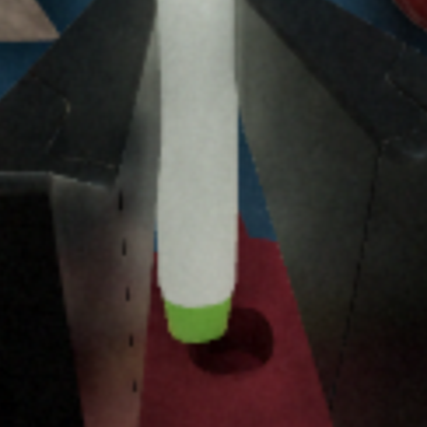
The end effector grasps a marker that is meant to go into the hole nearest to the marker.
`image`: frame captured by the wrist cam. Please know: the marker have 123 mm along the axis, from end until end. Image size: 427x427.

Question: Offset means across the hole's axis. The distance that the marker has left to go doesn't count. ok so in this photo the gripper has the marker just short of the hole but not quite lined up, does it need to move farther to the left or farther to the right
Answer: farther to the right
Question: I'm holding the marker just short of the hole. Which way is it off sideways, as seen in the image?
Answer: Left.
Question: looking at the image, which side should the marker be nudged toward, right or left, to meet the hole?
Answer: right
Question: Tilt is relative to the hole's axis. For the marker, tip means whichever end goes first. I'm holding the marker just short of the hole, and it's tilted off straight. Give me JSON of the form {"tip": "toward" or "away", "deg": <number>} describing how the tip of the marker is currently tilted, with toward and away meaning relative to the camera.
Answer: {"tip": "toward", "deg": 8}
